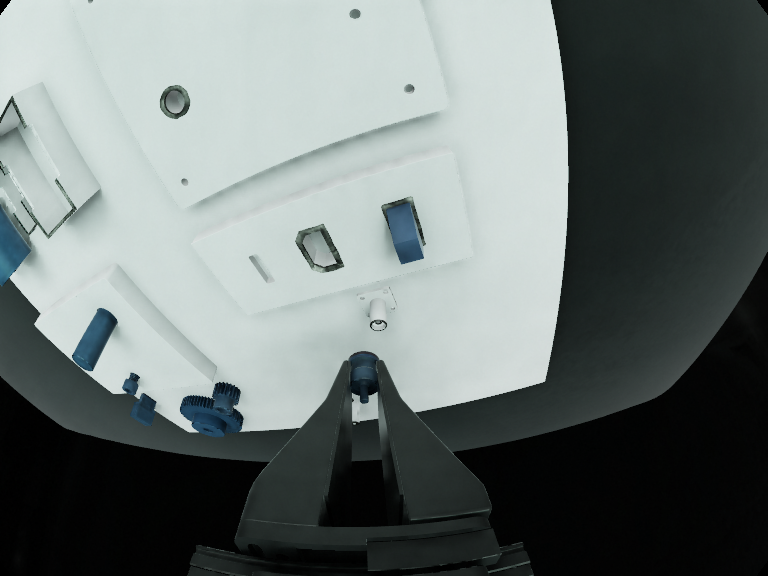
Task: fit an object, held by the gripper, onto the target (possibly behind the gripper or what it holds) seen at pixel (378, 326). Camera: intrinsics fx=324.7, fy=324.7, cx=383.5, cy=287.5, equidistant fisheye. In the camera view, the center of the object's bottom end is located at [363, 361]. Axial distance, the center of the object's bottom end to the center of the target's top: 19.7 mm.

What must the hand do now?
Swing the object's tail end 7 deg to the far side, pivoting on its leading end. Shift the object 7.0 mm right and 0.6 mm to the near side. Then guide it straight on.
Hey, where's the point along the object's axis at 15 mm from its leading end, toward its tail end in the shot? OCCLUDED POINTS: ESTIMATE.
[364, 388]
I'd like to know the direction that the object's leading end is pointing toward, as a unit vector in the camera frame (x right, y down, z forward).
[-0.05, -0.59, 0.81]
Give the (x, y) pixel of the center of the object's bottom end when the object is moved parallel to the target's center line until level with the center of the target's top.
[364, 327]
